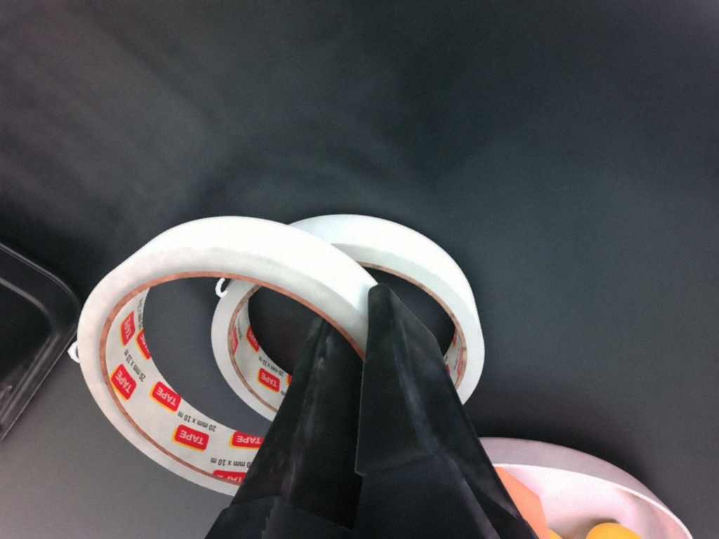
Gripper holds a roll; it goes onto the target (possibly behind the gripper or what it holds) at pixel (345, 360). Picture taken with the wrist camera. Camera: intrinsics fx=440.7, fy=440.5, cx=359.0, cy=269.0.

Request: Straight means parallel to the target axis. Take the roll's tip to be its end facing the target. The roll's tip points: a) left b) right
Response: b
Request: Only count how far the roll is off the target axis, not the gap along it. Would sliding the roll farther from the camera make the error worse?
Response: No
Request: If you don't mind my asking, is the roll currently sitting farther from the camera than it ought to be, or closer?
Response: closer
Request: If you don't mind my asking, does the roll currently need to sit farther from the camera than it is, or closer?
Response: farther
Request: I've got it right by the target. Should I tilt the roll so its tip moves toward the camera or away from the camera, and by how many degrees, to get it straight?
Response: Tip toward the camera, 3°
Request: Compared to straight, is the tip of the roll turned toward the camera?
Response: No
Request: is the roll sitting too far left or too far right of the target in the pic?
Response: too far left
